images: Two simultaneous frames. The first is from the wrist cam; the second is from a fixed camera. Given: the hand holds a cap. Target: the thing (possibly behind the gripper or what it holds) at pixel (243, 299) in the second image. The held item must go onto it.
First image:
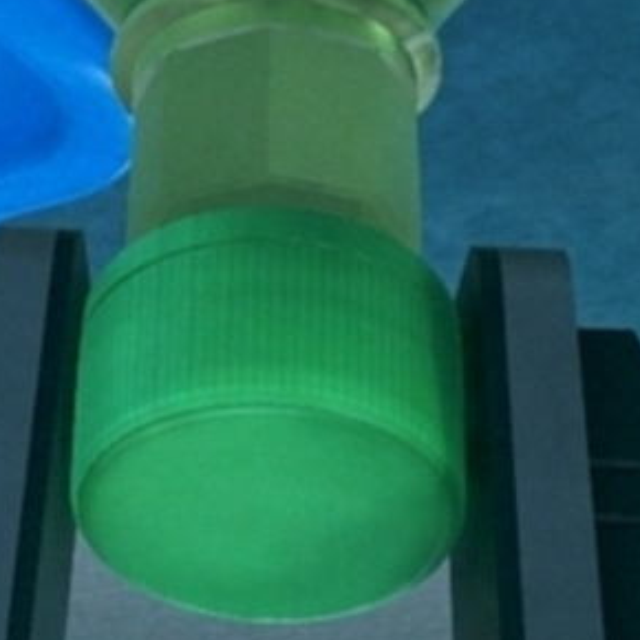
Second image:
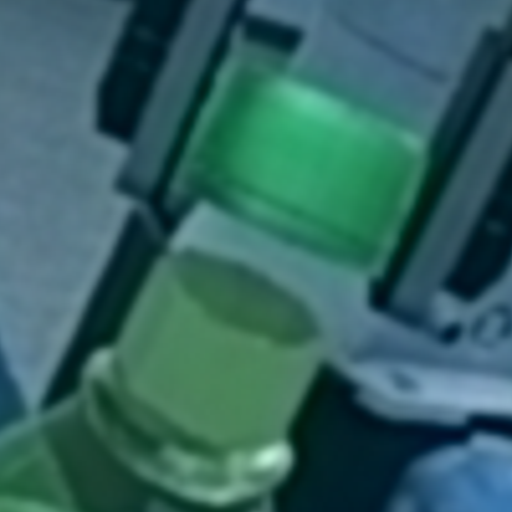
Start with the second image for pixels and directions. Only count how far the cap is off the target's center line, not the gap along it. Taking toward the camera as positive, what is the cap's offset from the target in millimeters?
-2.8 mm
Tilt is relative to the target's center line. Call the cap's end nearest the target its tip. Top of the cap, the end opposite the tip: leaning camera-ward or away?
Away
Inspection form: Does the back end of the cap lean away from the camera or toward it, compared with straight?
The back end leans 15° away from the camera.
